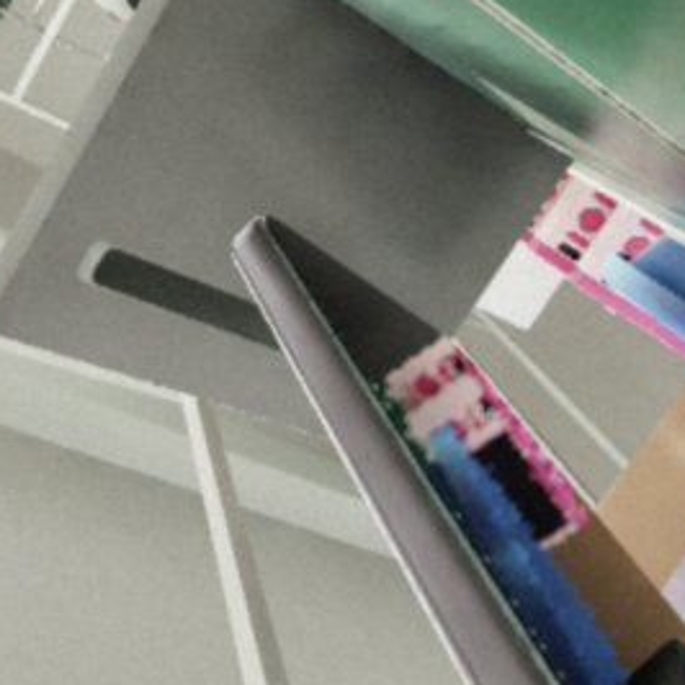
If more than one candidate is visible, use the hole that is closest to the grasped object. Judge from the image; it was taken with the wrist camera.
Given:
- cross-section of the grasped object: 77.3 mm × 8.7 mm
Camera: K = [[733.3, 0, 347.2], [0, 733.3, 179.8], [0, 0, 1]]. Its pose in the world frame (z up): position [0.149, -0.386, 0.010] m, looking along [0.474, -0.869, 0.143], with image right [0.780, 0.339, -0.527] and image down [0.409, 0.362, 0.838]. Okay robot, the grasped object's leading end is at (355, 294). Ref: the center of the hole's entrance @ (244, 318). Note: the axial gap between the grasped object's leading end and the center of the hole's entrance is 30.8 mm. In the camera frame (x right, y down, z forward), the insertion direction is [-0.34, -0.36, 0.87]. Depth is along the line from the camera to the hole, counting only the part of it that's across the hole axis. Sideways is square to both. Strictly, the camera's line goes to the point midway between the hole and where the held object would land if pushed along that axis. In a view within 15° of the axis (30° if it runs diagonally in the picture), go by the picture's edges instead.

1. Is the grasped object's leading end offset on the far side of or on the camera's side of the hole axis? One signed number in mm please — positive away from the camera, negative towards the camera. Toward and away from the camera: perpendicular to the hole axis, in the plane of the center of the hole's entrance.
-12.4
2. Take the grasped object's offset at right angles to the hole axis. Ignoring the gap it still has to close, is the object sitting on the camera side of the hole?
Yes
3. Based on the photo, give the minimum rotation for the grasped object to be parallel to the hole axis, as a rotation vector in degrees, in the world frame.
[-5, 0, 11]
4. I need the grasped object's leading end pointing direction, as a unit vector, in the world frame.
[-0.19, -0.98, -0.08]
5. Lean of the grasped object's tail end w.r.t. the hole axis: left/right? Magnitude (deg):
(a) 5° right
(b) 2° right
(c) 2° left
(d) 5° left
b
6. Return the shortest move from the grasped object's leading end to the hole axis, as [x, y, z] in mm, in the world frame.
[-3.5, 0.0, 27.6]
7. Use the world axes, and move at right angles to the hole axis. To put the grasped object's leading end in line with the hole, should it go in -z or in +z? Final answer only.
+z
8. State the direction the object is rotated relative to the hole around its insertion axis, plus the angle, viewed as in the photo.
clockwise, 11°
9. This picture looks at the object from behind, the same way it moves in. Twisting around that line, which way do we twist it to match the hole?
Counterclockwise.
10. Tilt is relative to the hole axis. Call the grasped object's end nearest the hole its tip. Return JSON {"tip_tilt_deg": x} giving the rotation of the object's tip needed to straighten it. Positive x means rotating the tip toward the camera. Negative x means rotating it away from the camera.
{"tip_tilt_deg": -12}
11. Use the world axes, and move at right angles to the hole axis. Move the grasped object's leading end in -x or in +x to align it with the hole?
-x
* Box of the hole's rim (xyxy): [87, 245, 372, 378]
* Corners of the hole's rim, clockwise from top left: (108, 245), (372, 349), (353, 378), (87, 281)
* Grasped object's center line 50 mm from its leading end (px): (491, 485)
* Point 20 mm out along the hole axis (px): (262, 364)
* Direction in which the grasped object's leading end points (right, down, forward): [-0.43, -0.50, 0.75]
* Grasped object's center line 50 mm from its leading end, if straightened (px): (467, 456)
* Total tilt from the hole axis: 12°
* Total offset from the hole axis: 27.8 mm
